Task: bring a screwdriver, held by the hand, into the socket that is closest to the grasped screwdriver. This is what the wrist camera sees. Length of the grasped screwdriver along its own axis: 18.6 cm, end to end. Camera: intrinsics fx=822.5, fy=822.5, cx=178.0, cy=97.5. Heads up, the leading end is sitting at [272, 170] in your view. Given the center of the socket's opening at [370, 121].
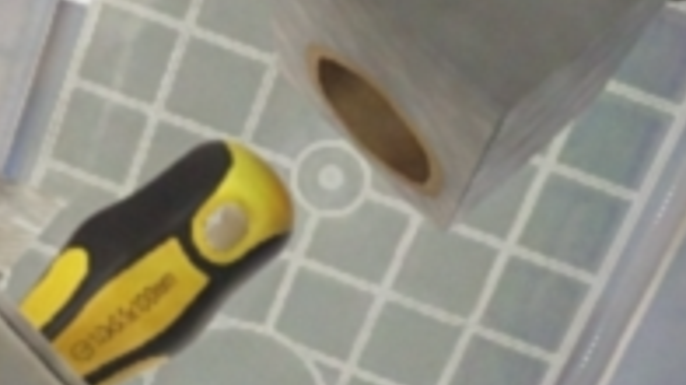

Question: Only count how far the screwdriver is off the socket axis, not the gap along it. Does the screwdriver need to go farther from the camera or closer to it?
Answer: Closer to the camera, by 13.4 mm.
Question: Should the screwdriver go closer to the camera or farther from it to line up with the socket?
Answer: Closer
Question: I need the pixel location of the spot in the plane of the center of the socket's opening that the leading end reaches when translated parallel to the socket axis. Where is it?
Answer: [337, 115]
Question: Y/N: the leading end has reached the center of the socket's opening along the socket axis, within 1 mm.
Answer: No
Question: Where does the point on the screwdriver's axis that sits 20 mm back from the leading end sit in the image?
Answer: [186, 241]
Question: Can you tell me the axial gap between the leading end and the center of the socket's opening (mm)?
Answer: 15.6
